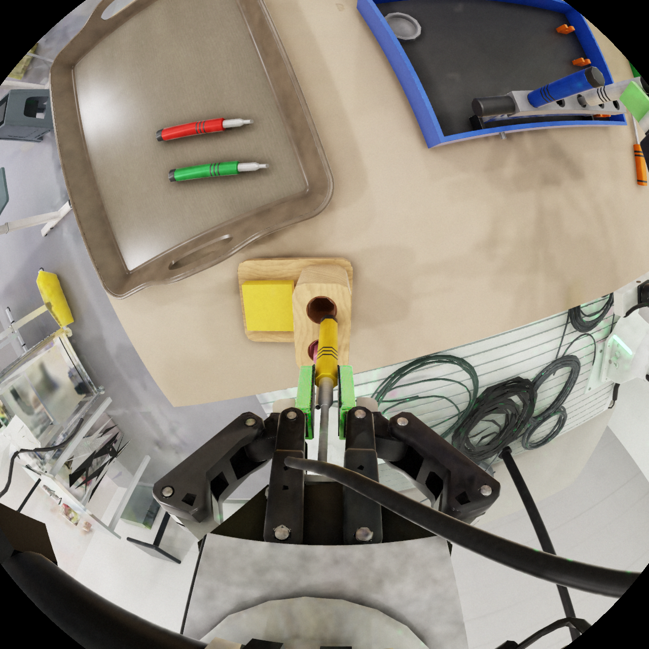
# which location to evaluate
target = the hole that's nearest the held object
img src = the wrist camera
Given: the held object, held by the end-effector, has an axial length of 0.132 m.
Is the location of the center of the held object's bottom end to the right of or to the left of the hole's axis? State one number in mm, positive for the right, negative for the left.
6.5

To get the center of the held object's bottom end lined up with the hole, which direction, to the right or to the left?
left

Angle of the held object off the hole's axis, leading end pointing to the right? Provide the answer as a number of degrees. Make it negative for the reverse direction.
0

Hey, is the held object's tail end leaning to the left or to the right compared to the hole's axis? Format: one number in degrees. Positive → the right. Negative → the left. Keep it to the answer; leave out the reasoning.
0

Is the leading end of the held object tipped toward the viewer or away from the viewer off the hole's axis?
toward

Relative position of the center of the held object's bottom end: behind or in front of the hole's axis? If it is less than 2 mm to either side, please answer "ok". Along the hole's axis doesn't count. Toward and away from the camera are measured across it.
behind

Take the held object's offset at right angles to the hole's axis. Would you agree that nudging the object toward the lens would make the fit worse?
No
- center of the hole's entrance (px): (321, 310)
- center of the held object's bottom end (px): (329, 321)
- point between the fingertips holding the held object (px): (326, 379)
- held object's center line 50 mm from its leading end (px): (327, 357)
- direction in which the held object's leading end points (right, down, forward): [0.04, -0.47, 0.88]
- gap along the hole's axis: 2.1 mm
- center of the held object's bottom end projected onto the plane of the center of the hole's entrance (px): (329, 320)
